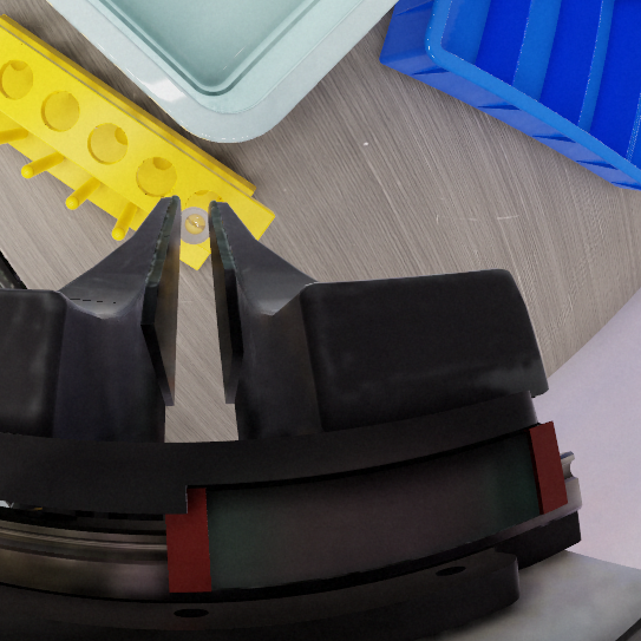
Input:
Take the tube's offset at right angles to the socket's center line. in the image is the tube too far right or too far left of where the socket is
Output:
too far left

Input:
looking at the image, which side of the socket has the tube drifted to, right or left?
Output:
left

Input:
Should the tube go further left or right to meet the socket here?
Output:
right

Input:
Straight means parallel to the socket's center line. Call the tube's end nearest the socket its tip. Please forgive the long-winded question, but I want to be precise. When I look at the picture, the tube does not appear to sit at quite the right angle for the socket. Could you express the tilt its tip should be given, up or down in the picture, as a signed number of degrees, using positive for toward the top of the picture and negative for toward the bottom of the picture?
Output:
+15°

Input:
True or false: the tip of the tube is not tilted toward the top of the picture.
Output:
True
